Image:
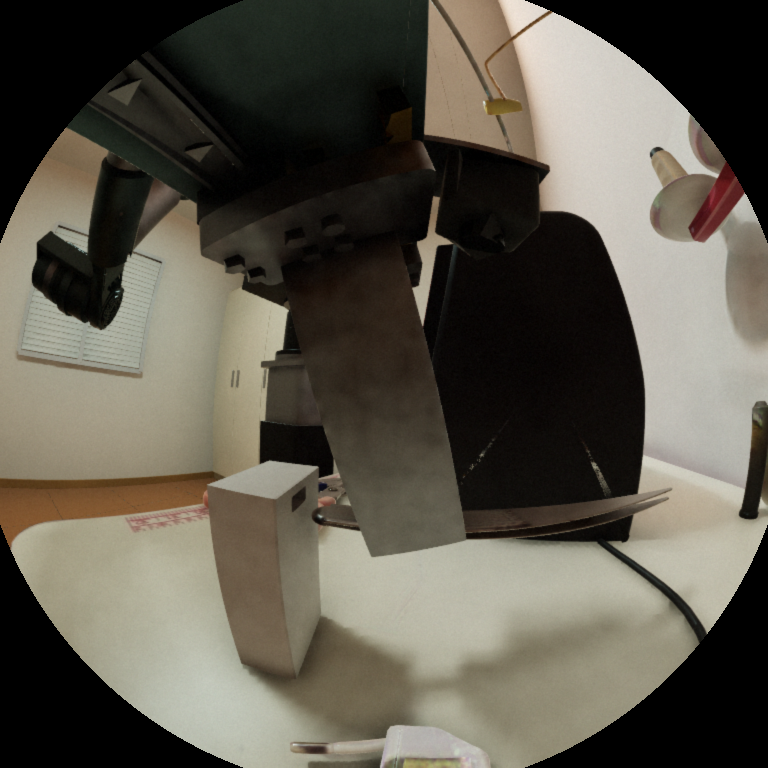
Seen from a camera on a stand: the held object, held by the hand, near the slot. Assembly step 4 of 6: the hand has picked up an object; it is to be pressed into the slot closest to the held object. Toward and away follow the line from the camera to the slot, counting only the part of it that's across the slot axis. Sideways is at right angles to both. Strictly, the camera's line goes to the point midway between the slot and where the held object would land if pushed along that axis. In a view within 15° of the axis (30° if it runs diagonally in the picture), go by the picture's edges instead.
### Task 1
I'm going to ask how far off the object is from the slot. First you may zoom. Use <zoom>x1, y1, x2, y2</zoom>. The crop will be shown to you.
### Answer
<zoom>250, 450, 370, 570</zoom>
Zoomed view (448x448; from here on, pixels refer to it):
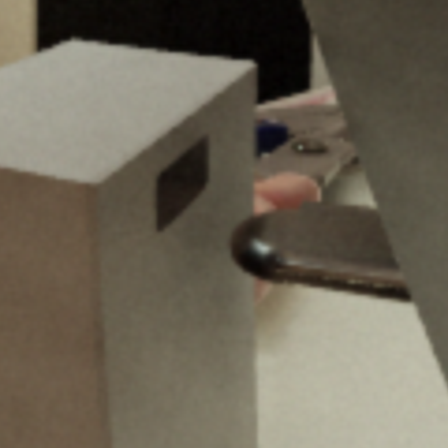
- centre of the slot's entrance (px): [183, 182]
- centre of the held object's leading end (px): [232, 233]
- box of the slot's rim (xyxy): [154, 132, 208, 238]
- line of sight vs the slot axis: 72.5°
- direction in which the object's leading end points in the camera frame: [-1.00, -0.07, 0.04]
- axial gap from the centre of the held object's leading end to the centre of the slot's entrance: 2.5 mm
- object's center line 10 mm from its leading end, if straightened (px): [358, 248]
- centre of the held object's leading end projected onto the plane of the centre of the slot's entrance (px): [201, 228]
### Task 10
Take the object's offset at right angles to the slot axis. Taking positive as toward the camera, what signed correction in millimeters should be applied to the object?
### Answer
+5.8 mm
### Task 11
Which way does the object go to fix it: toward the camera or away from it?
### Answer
Toward the camera, 5.8 mm.
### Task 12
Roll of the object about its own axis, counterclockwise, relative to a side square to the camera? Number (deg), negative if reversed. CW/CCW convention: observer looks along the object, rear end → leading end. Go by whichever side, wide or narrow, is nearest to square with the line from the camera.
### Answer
34.9
